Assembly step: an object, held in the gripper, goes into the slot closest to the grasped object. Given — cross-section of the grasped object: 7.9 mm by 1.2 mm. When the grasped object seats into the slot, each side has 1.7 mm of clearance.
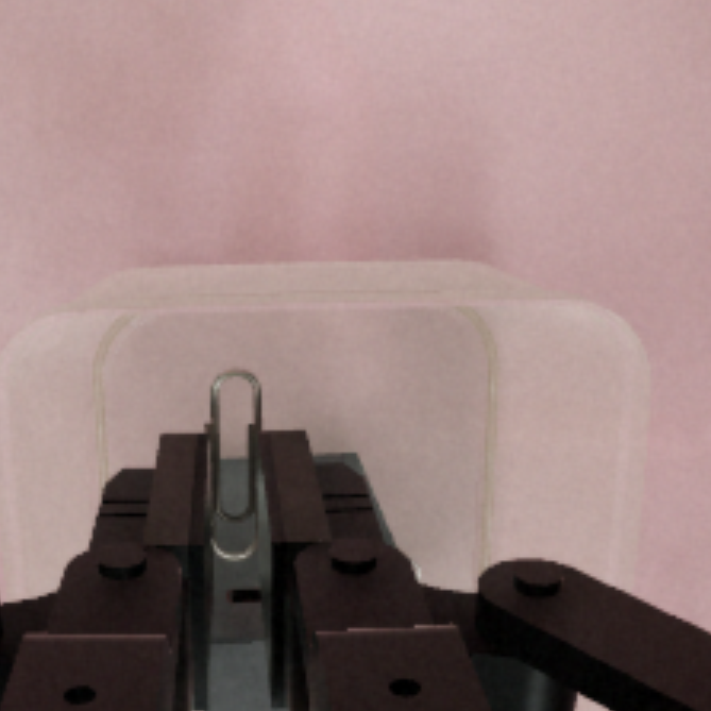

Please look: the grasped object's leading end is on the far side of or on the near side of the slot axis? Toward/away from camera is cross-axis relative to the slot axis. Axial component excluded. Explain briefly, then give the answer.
Leading end at [235, 560], slot at [266, 594]
Gap along the axis ≈ 9.2 mm
Pushed straight in, it lands at [237, 617]
Its miss has a component of 21.7 px to the near side
Scale that way ≈ 2.87 px/mm
Offset = 21.7 / 2.87 = 7.6 mm
So: near side
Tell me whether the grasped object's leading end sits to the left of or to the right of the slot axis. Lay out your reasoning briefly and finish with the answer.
Leading end at [235, 560], slot at [266, 594]
Gap along the axis ≈ 9.2 mm
Pushed straight in, it lands at [237, 617]
Its miss has a component of 29.1 px left
Scale that way ≈ 6.66 px/mm
Offset = 29.1 / 6.66 = 4.4 mm
So: left
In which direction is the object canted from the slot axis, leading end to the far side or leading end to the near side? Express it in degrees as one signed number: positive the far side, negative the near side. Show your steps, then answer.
Leading end at [235, 560]
20 mm back along its center line: [233, 428]
If it were straight, that would be at [231, 427]
The difference has a component of 1.2 px to the near side
At about 2.08 px/mm, that's 1.2 / 2.08 = 0.6 mm
Its rear end leans asin(0.6 / 20) = 2° that way, so its leading end points to the far side
So: 2
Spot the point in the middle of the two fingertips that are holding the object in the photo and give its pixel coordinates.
[234, 517]
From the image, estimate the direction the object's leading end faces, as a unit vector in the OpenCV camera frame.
[0.02, 0.95, 0.32]
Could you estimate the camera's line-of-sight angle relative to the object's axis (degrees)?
65
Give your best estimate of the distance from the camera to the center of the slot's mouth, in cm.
17.5 cm
